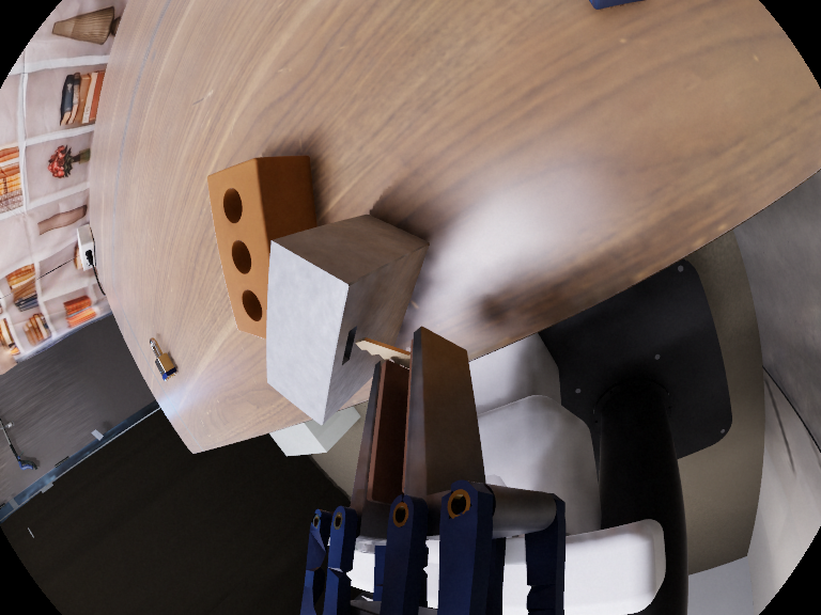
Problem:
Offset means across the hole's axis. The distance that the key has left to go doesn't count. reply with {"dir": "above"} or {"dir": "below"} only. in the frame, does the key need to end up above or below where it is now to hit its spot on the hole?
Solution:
{"dir": "below"}
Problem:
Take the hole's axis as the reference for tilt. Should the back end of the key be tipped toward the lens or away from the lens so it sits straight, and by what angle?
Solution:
Toward the lens, 18°
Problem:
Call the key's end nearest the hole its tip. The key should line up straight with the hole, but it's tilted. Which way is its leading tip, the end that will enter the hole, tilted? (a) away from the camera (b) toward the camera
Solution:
b
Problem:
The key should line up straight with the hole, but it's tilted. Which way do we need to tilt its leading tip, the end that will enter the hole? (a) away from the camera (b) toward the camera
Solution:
a
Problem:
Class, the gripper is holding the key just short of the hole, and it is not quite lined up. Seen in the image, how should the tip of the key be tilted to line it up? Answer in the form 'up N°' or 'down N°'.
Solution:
up 13°
